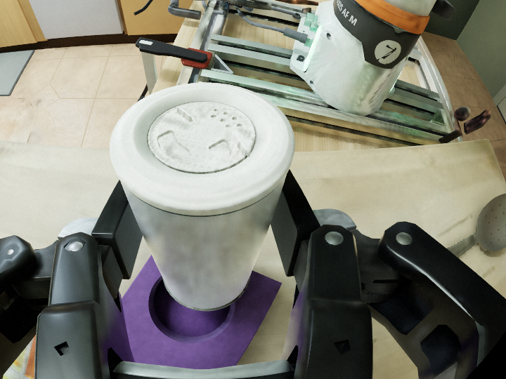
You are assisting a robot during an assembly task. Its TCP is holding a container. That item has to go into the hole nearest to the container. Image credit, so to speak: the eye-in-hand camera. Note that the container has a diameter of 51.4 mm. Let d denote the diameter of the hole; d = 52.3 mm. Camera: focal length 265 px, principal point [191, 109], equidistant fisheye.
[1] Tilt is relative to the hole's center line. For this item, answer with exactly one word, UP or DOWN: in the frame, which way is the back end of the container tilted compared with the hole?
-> UP
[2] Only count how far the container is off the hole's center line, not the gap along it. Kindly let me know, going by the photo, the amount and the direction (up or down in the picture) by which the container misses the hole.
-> Up, 21.8 mm
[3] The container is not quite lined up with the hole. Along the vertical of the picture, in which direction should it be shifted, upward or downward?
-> Downward
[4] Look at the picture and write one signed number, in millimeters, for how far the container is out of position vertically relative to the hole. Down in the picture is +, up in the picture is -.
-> -21.8 mm
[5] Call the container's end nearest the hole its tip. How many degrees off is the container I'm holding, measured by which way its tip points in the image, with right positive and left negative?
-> 3°
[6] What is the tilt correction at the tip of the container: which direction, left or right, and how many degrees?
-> Left, 3°
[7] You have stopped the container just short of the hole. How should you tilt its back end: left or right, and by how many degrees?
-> Right, 3°
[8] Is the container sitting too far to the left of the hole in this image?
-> No
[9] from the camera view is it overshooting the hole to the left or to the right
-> to the right
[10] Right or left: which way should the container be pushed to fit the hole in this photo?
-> It should be pushed to the left.
